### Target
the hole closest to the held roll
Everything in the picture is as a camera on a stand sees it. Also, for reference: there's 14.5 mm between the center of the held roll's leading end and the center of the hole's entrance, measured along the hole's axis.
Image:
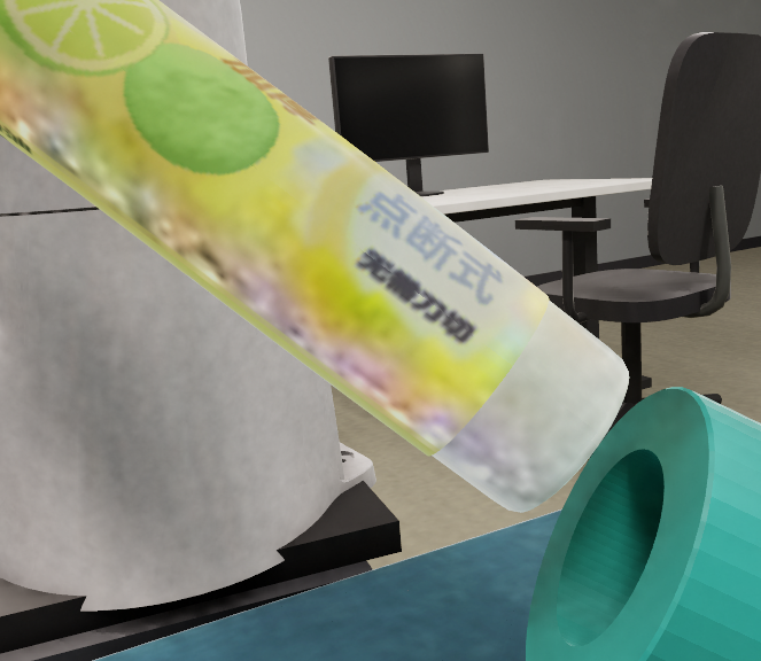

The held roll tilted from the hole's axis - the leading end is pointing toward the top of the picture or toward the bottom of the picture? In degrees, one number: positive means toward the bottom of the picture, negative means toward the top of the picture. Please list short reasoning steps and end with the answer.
Leading end at (570, 438)
50 mm back along its center line: (357, 278)
If it were straight, that would be at (329, 324)
The difference has a component of 53.5 px toward the top of the picture
At about 5.36 px/mm, that's 53.5 / 5.36 = 10.0 mm
Its tail end leans asin(10.0 / 50) = 12° that way, so its leading end points toward the bottom of the picture
So: 12
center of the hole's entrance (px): (606, 544)
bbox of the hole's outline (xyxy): [556, 449, 663, 645]
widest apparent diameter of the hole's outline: 210 px
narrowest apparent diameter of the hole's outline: 79 px
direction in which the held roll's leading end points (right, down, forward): [0.80, 0.60, 0.03]
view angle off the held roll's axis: 74 degrees
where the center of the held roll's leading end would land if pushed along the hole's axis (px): (639, 471)
